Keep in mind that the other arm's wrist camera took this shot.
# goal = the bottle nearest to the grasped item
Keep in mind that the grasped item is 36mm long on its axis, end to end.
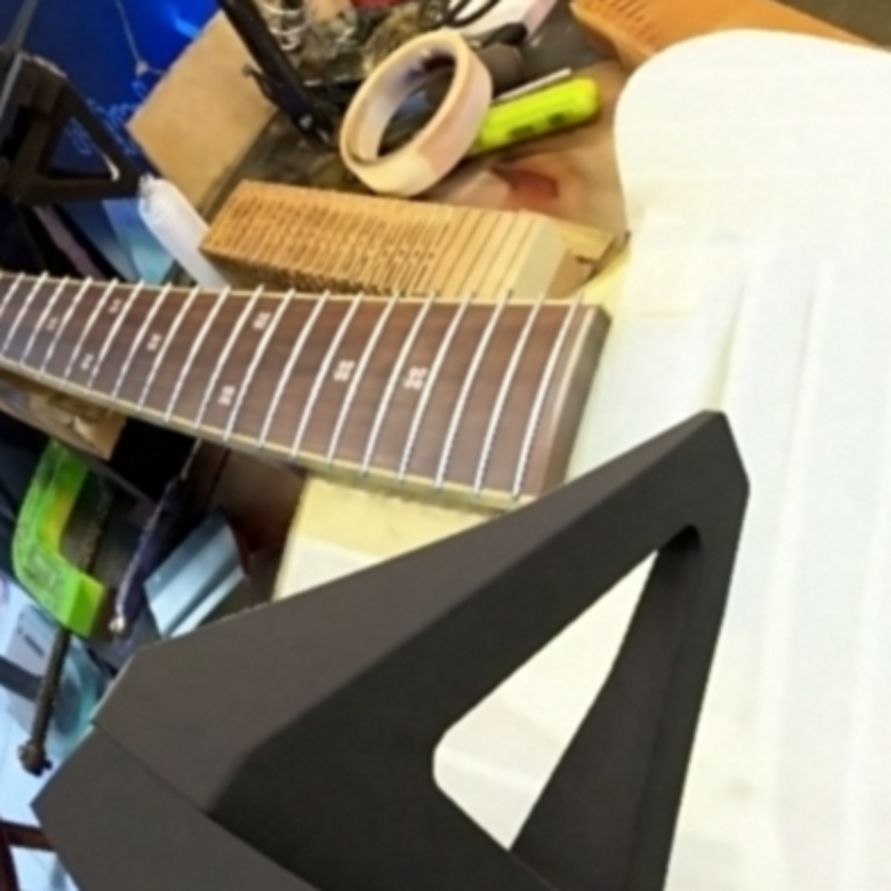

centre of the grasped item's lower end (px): (132,189)
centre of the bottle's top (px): (142,181)
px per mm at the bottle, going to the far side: 0.6
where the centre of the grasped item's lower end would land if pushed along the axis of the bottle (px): (134,191)

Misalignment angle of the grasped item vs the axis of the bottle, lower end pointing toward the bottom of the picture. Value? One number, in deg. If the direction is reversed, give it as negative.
3.0

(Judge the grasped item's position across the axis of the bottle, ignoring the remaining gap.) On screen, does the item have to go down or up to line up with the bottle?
Up

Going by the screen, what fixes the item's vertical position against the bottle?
Bring it higher
